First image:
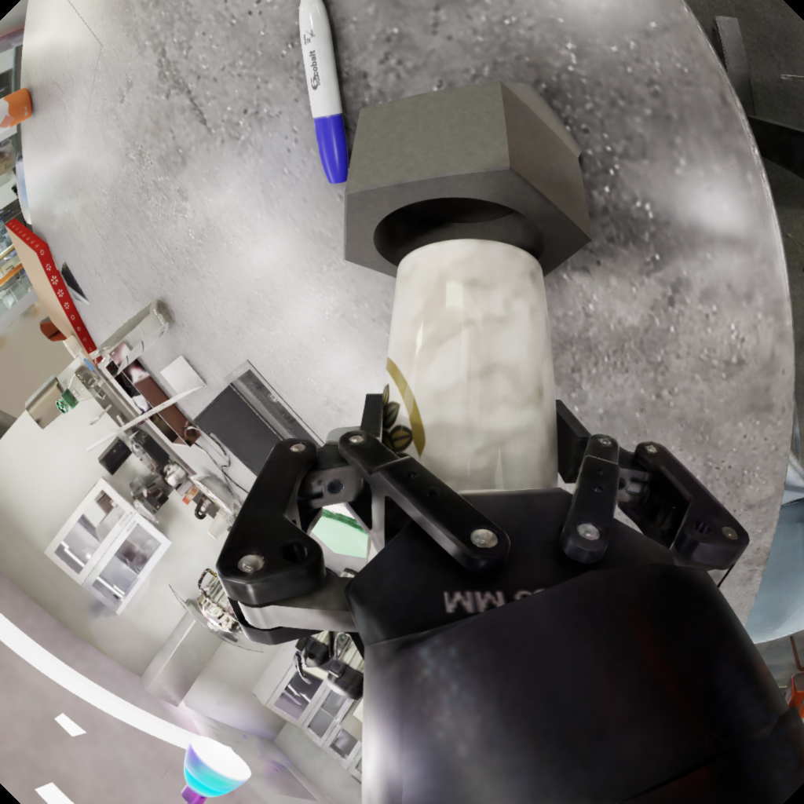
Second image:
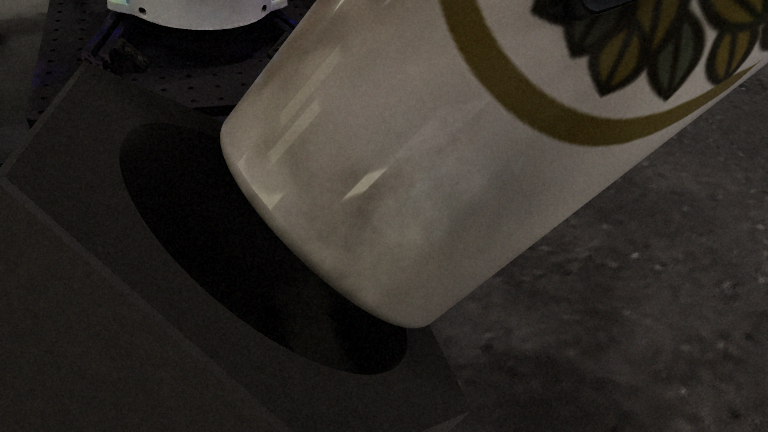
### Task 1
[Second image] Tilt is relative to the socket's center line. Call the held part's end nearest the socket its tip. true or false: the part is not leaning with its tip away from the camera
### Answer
true
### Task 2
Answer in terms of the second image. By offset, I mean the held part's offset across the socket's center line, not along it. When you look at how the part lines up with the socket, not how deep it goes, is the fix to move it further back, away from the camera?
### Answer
No
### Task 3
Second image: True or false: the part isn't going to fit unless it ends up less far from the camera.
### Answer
True
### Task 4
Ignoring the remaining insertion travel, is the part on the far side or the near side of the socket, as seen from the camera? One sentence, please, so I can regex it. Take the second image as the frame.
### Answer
It is on the far side.
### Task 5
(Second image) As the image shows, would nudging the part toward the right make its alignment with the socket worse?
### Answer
Yes
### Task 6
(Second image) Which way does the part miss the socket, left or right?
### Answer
right
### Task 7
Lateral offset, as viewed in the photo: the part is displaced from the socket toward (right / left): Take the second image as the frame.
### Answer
Right
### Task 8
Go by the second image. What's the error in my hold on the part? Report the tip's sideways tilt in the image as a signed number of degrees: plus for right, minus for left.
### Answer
-3°
